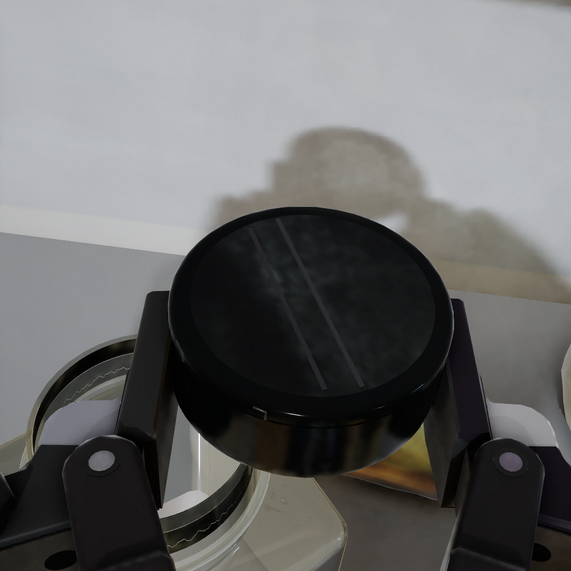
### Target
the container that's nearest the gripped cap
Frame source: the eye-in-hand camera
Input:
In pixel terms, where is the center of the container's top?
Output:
[146, 420]

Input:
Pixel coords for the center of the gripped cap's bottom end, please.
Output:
[305, 360]

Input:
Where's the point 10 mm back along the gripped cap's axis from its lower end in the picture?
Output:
[310, 328]

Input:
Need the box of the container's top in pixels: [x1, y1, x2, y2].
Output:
[26, 332, 259, 528]

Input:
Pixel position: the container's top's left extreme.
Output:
[26, 421]

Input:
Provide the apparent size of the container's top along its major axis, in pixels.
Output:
237

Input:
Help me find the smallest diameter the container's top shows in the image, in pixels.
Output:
192

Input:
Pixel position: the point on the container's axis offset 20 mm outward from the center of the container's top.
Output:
[142, 364]

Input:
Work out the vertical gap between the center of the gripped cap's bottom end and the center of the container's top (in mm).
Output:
21.0

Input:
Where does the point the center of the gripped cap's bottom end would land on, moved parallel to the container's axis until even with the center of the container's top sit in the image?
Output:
[297, 417]

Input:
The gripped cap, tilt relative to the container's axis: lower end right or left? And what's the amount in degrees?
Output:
0 degrees

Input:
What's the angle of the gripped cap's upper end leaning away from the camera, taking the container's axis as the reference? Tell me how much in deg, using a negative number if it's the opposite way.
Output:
1

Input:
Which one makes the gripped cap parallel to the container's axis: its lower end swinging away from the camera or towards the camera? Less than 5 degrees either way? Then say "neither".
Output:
neither

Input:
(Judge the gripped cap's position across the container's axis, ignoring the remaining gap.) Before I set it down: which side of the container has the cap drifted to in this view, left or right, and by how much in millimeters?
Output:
Right, 32.7 millimeters

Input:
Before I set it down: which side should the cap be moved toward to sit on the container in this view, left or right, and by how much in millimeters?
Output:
Left, 32.7 millimeters
